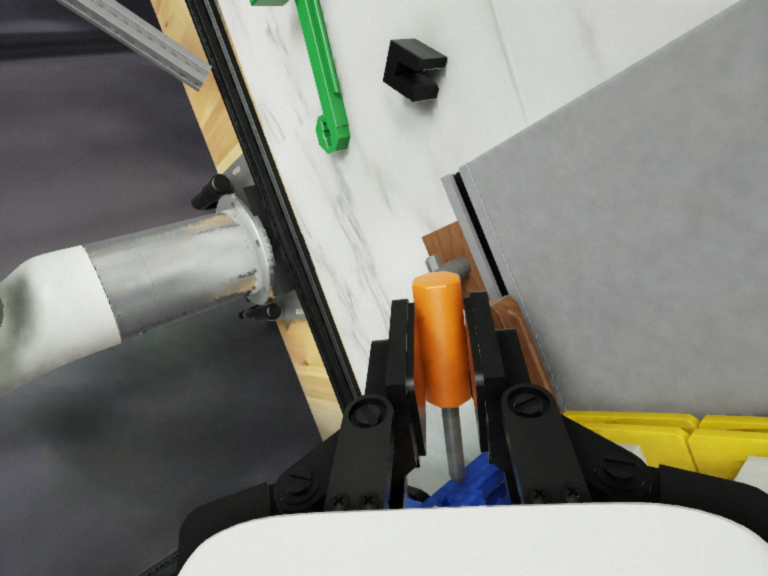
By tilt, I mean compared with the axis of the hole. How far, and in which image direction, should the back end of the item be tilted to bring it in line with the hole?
13° to the left
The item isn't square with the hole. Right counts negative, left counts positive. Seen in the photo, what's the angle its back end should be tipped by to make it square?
13°
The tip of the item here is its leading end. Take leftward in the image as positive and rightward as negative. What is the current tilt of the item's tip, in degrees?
13°
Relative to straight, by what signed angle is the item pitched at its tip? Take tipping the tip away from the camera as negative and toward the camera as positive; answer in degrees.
-16°
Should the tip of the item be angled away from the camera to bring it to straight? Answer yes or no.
no
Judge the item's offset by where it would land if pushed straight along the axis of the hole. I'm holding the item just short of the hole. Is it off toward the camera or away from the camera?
It's off away from the camera.
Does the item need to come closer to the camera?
Yes.
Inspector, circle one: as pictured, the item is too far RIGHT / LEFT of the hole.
Right
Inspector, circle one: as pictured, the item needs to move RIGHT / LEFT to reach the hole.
Left
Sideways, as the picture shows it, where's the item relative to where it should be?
Too far right
